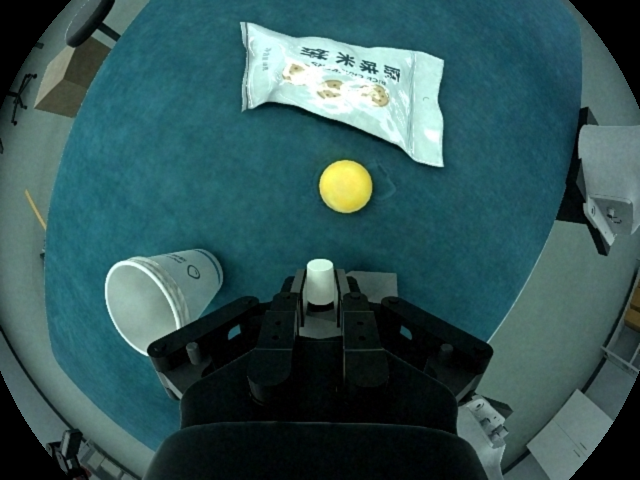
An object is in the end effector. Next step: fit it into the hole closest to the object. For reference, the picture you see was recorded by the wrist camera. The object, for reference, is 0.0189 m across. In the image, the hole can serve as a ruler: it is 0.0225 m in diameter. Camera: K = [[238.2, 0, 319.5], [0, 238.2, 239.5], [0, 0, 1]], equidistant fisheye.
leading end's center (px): [320, 296]
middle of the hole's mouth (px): [322, 304]
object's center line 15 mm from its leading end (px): [320, 277]
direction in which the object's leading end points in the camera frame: [0.01, 0.92, 0.38]
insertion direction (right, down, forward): [0.14, 0.98, 0.15]
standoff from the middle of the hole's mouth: 6.0 mm
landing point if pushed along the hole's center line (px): [321, 304]
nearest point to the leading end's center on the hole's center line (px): [321, 296]
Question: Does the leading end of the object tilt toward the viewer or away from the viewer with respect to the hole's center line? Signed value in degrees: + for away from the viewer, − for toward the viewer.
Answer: 14
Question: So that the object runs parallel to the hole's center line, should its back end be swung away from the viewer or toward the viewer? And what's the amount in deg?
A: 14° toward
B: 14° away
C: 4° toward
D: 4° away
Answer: B
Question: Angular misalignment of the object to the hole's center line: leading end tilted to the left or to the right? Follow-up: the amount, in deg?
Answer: 6° left
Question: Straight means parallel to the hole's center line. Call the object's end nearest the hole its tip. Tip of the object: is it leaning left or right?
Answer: Left.
